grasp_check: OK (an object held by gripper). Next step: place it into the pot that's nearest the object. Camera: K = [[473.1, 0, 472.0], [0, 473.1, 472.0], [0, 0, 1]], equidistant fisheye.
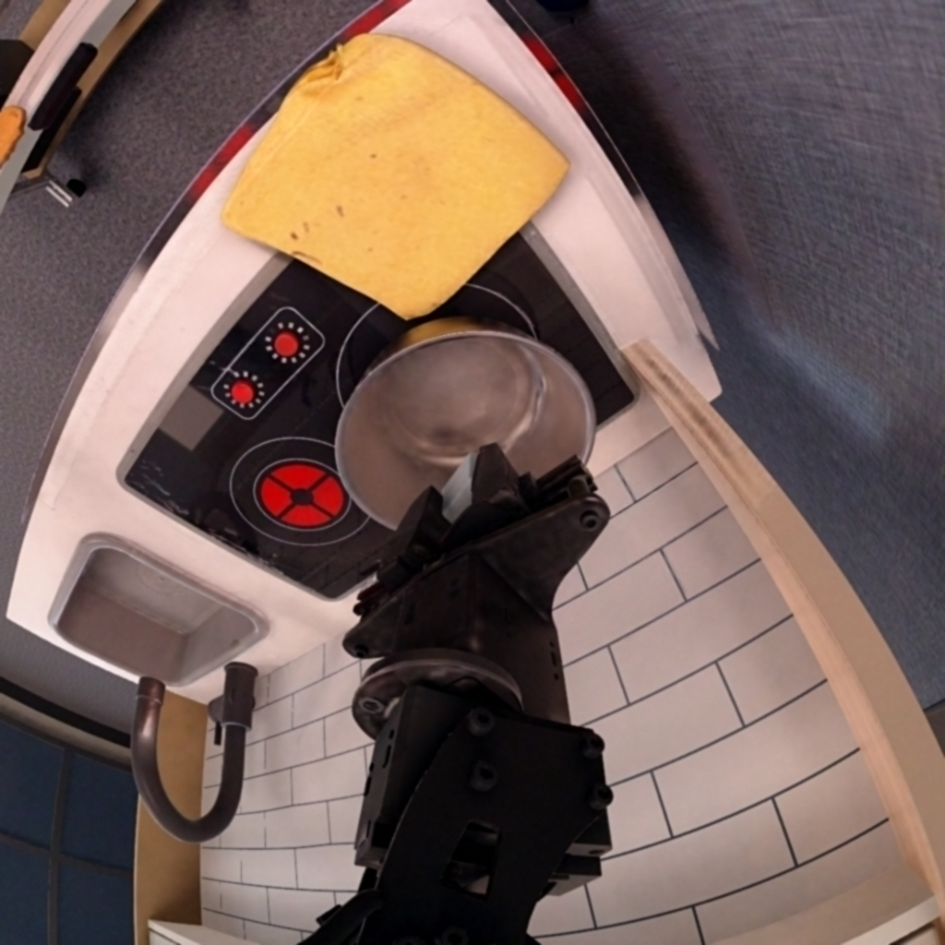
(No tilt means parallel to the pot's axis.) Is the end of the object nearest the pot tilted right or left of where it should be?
right
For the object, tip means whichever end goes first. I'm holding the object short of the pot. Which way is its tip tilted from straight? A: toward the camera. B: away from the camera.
B
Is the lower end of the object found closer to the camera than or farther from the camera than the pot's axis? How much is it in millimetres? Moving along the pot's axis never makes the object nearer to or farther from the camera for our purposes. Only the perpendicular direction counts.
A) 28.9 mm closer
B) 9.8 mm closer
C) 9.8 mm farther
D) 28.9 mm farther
C
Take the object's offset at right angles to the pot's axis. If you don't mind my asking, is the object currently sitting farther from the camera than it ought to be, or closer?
farther
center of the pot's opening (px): [470, 453]
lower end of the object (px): [478, 483]
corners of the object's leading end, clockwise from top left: [470, 449], [517, 477], [486, 515], [440, 489]
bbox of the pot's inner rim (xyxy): [342, 338, 590, 537]
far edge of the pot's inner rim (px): [489, 532]
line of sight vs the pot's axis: 40°
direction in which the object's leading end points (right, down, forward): [0.01, -0.48, 0.88]
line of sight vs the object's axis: 30°
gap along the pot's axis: 9.7 mm
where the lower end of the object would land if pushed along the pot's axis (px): [475, 469]
